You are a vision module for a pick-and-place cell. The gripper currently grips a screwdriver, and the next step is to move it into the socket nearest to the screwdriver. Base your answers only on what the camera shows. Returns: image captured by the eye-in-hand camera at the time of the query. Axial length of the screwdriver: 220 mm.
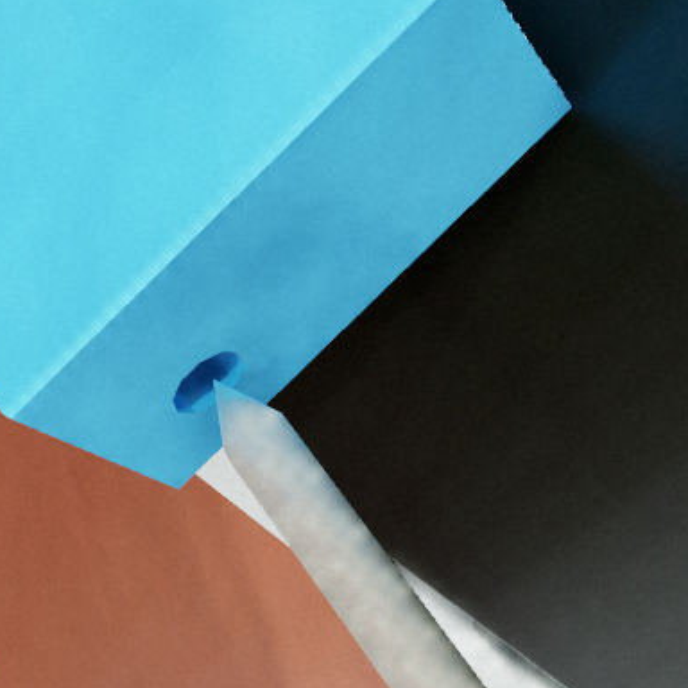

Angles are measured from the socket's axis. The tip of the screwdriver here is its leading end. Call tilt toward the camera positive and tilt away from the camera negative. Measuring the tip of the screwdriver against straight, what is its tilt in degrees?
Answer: -8.4°
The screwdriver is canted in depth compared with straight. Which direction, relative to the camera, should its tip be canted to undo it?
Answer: Toward the camera
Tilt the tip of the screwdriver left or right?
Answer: Left
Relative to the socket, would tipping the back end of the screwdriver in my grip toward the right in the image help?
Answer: Yes
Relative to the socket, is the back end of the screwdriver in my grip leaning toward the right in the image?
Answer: No
